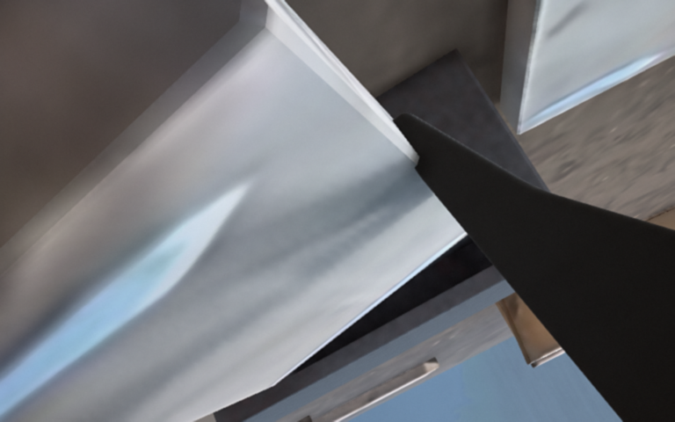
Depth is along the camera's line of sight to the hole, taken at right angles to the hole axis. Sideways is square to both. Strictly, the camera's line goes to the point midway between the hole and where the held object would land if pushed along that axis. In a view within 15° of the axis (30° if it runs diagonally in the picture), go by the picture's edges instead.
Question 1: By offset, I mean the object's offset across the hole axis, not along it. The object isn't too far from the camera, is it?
Yes, it is.

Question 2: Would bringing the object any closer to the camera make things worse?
No

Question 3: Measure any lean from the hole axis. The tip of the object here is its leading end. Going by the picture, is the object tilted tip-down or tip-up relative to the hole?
tip-up

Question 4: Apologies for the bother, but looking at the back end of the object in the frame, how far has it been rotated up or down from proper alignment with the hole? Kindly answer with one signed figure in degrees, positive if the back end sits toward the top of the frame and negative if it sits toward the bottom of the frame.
-7°

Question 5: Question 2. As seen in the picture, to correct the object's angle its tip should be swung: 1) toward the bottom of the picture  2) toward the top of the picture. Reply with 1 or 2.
1

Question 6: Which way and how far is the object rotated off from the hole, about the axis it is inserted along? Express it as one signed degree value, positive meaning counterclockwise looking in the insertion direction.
+8°

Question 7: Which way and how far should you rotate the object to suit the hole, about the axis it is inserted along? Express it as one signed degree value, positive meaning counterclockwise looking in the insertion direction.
-8°

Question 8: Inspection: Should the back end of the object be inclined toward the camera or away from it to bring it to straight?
The back end should be inclined 5° away from the camera.

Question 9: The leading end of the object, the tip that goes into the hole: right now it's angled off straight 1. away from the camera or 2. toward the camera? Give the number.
1
